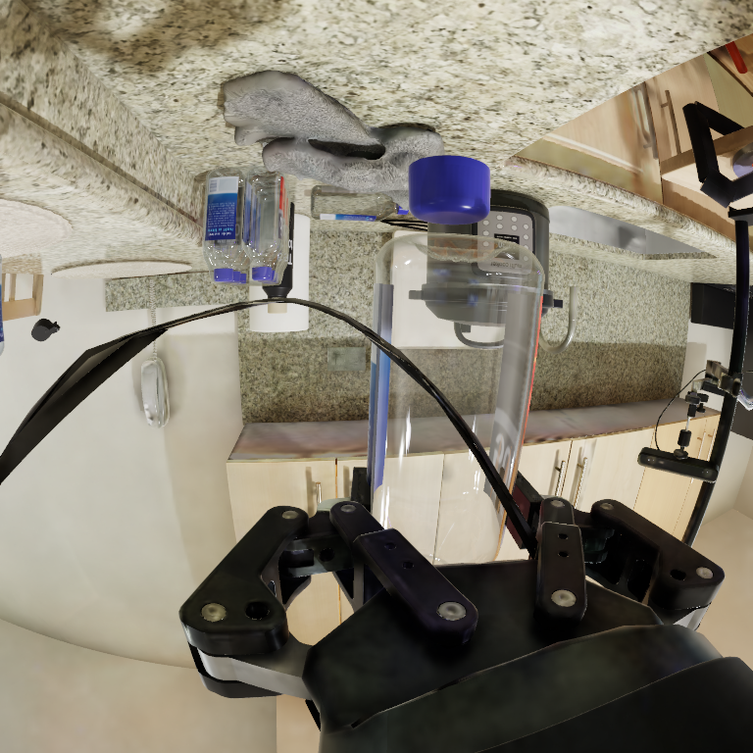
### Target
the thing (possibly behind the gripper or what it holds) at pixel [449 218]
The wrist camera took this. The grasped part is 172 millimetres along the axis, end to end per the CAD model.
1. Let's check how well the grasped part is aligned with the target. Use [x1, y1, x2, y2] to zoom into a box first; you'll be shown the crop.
[310, 110, 620, 420]
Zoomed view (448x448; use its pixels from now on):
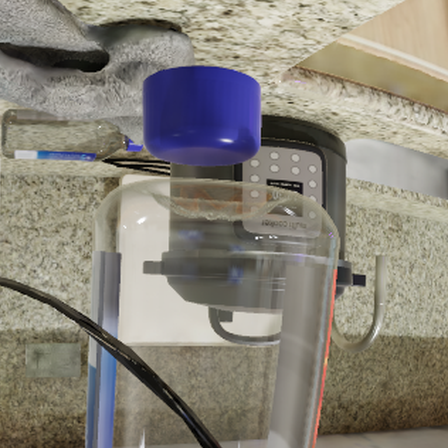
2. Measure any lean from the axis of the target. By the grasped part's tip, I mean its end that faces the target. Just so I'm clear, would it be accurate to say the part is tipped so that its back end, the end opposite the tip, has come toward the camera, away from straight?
No
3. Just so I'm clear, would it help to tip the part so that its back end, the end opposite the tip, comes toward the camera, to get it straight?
Yes
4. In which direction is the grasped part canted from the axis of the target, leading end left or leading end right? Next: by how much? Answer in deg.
Right, 1.7°
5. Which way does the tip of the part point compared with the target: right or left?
Right
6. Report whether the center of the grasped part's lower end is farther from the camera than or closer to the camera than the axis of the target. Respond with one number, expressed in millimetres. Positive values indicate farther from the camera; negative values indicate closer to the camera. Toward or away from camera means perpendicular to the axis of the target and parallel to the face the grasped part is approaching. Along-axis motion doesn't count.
4.5
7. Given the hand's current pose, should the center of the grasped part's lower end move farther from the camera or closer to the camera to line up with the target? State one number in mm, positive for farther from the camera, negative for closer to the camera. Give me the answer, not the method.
-4.5
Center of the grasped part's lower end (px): (214, 191)
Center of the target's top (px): (202, 157)
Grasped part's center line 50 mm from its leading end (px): (202, 374)
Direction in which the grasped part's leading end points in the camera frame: [0.04, -0.97, -0.24]
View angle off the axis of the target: 77.2°
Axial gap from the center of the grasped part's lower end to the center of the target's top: 8.3 mm
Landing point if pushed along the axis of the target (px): (214, 161)
